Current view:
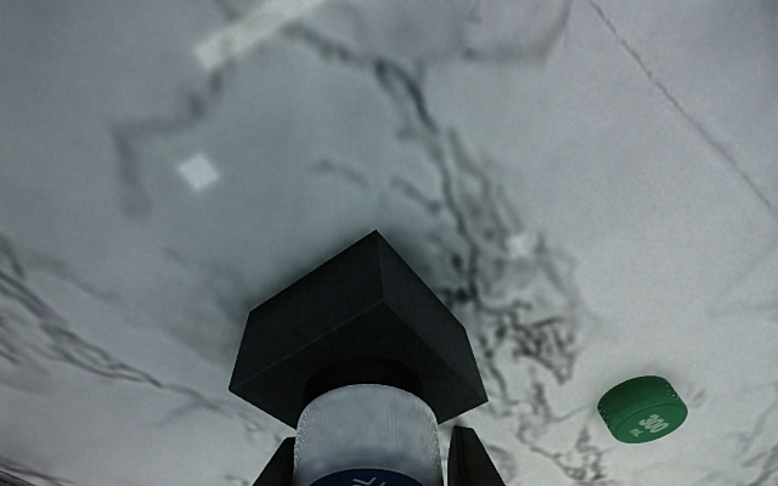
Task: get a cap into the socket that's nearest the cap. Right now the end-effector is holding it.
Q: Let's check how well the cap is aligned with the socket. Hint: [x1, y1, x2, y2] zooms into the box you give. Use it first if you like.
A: [230, 226, 490, 486]
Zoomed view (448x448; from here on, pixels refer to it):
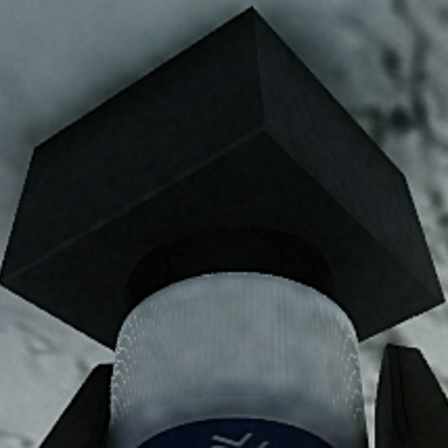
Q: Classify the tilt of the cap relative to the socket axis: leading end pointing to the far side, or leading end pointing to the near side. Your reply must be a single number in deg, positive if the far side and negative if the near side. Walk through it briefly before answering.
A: If it were straight, the cap would be seen about 60° from end-on
It's seen about 56° from end-on
Its back end leans 60 - 56 = 4° to the near side, so its leading end points to the far side
Answer: 4
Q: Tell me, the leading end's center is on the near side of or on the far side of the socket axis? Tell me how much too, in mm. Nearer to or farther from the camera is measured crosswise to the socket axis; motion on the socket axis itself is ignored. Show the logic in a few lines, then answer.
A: Leading end at (238, 351), socket at (231, 295)
Gap along the axis ≈ 14.1 mm
Pushed straight in, it lands at (233, 258)
Its miss has a component of 36.0 px to the near side
Scale that way ≈ 4.16 px/mm
Offset = 36.0 / 4.16 = 8.7 mm
Answer: 8.7 mm to the near side
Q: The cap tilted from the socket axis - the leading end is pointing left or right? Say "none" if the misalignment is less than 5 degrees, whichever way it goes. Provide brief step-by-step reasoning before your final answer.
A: Leading end at (238, 351)
10 mm back along its center line: (236, 430)
If it were straight, that would be at (241, 433)
The difference has a component of 5.6 px left
At about 8.67 px/mm, that's 5.6 / 8.67 = 0.6 mm
Its back end leans asin(0.6 / 10) = 3° that way, so its leading end points right
Answer: none
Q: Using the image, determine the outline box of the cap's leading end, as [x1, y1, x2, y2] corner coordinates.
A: [117, 271, 357, 418]
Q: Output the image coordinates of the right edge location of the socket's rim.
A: (334, 287)
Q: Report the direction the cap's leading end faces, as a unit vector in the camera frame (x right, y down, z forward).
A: [-0.02, -0.52, 0.86]
